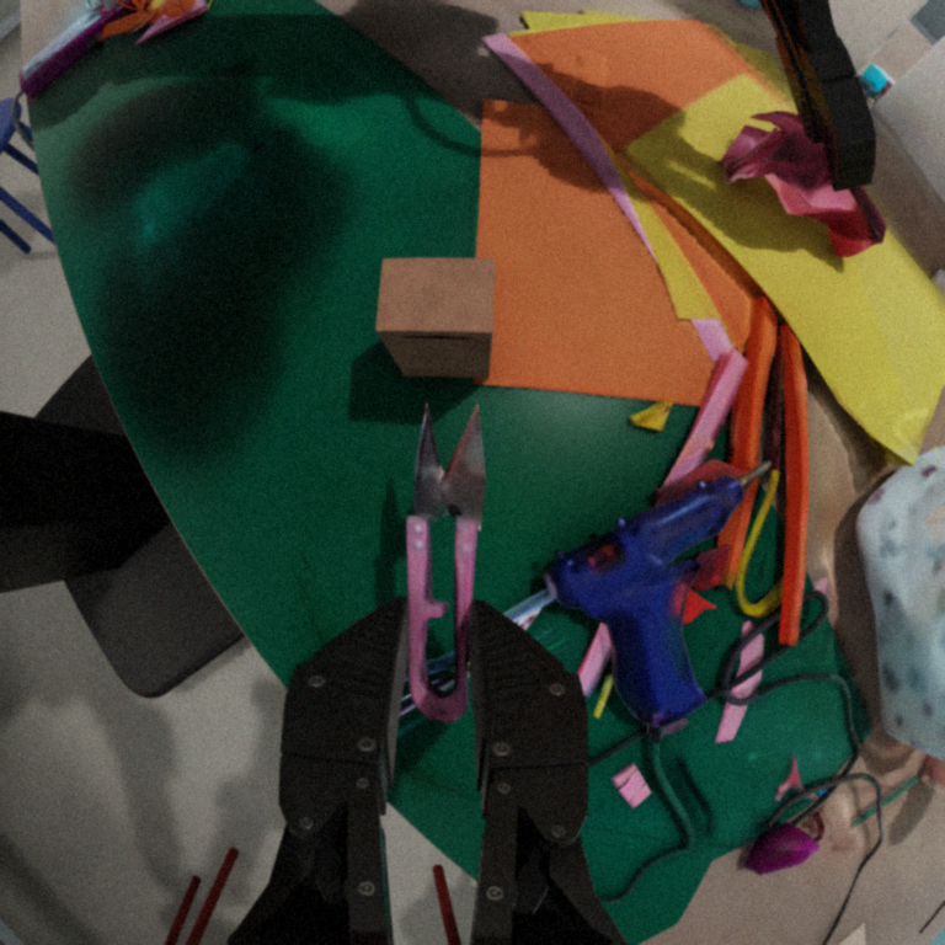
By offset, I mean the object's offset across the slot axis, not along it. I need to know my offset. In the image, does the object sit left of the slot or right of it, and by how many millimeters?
Right of it, 6.6 mm
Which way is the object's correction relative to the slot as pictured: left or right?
Left
